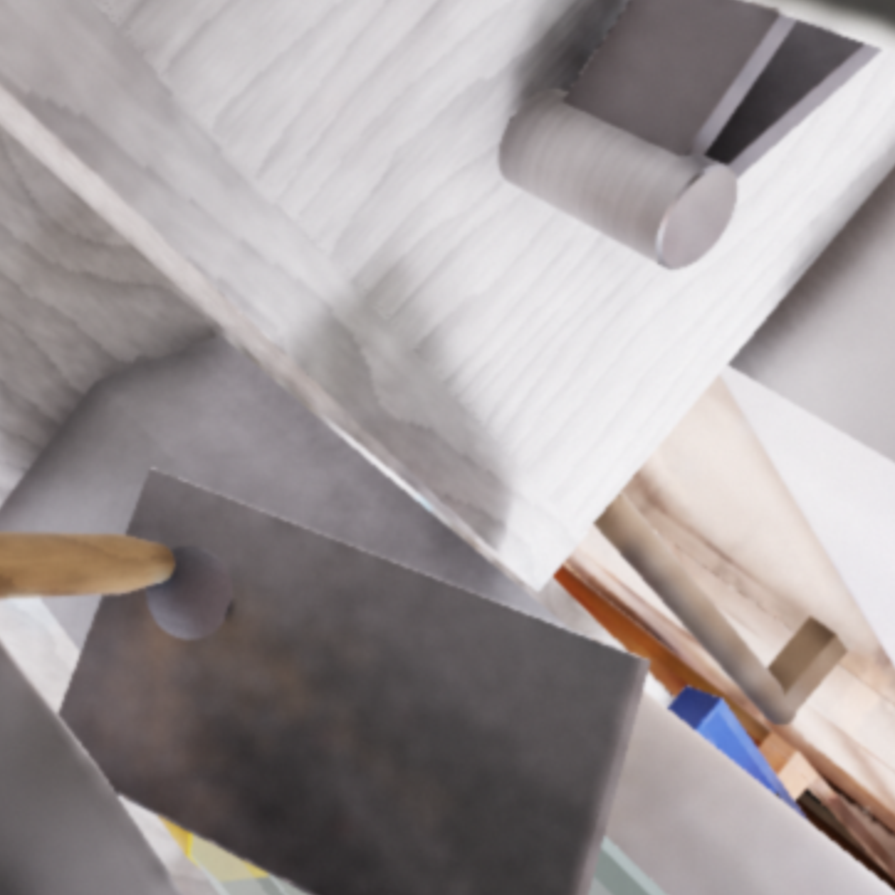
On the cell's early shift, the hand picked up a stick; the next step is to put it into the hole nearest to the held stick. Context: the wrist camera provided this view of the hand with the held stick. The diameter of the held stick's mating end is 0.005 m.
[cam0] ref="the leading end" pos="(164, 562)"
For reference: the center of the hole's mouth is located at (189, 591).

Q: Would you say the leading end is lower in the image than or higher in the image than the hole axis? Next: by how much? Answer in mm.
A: Higher, 1.4 mm
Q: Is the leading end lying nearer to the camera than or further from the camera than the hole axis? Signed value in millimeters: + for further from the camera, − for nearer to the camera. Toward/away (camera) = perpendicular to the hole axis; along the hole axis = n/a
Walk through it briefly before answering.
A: Leading end at (164, 562), hole at (189, 591)
Gap along the axis ≈ 0.8 mm
Pushed straight in, it lands at (166, 564)
Its miss has a component of 31.3 px further from the camera
Scale that way ≈ 10.68 px/mm
Offset = 31.3 / 10.68 = 2.9 mm
Final answer: 2.9
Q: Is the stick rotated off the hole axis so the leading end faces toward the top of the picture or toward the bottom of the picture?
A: Up
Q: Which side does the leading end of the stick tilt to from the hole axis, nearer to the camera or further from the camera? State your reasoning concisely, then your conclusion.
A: Leading end at (164, 562)
20 mm back along its center line: (47, 564)
If it were straight, that would be at (96, 530)
The difference has a component of 35.1 px further from the camera
At about 11.8 px/mm, that's 35.1 / 11.8 = 3.0 mm
Its back end leans asin(3.0 / 20) = 9° that way, so its leading end points nearer to the camera
Final answer: Nearer
